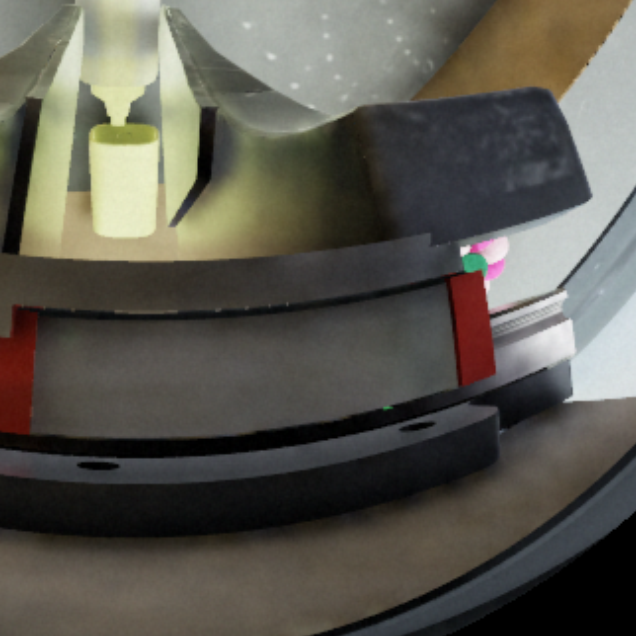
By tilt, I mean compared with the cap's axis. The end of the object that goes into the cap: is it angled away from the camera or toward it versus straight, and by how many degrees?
Away from the camera, 16°
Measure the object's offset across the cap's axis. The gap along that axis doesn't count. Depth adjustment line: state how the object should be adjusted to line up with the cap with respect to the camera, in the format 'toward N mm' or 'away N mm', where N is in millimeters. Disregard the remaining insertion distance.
away 5.9 mm
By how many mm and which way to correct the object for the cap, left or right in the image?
2.1 mm right
